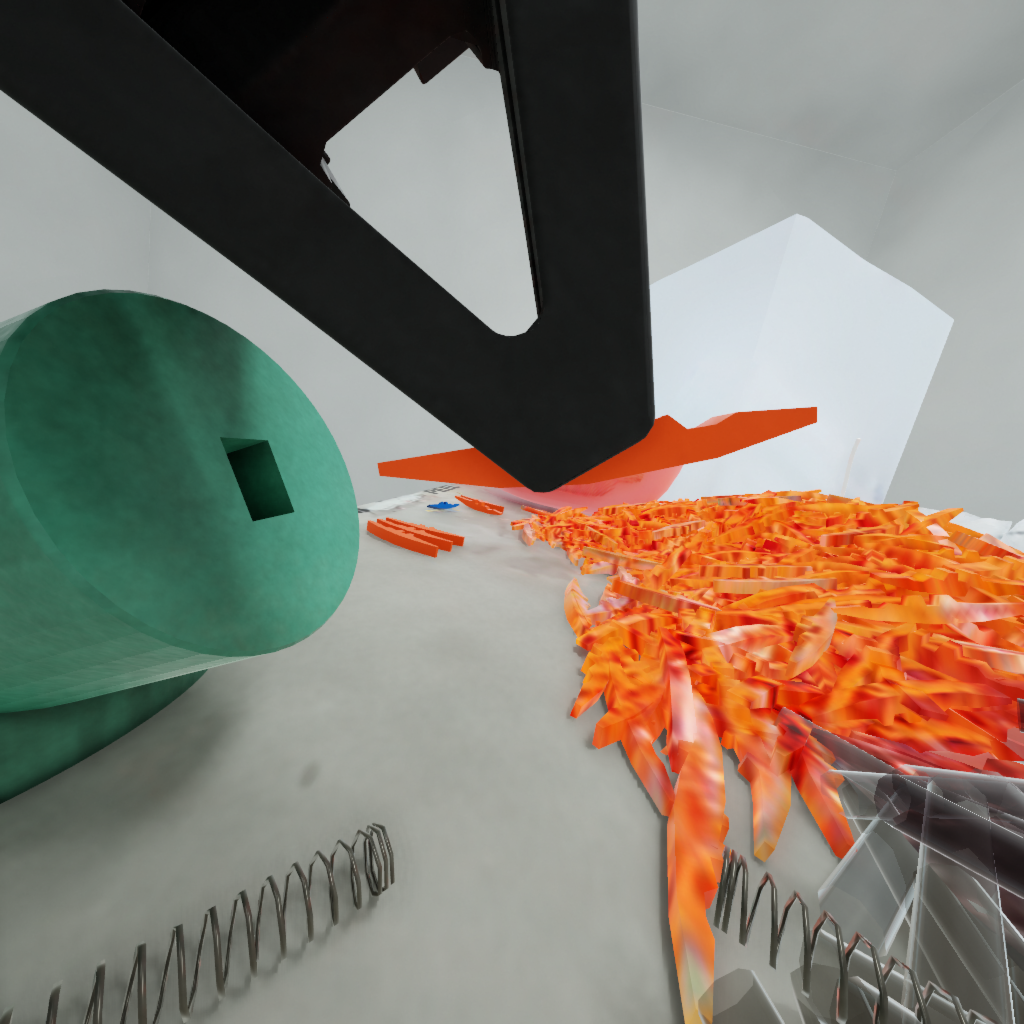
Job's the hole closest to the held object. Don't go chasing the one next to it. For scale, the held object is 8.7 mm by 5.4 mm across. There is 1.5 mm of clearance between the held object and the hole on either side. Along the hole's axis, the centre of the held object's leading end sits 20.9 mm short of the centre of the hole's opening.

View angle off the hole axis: 51°
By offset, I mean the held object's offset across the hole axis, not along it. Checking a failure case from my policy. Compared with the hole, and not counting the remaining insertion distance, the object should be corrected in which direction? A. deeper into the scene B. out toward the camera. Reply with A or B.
A
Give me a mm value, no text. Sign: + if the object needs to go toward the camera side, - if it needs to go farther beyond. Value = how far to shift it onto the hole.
-6
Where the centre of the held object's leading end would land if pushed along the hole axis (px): (242, 513)
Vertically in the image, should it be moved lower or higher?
Higher
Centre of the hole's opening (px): (260, 478)
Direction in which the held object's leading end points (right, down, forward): [-0.99, 0.12, 0.10]
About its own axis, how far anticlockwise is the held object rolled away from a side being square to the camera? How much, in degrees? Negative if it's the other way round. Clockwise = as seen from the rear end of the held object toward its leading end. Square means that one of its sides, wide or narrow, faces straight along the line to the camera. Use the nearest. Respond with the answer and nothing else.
0
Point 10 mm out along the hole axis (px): (322, 458)
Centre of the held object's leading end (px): (388, 469)
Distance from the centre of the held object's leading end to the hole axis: 7 mm
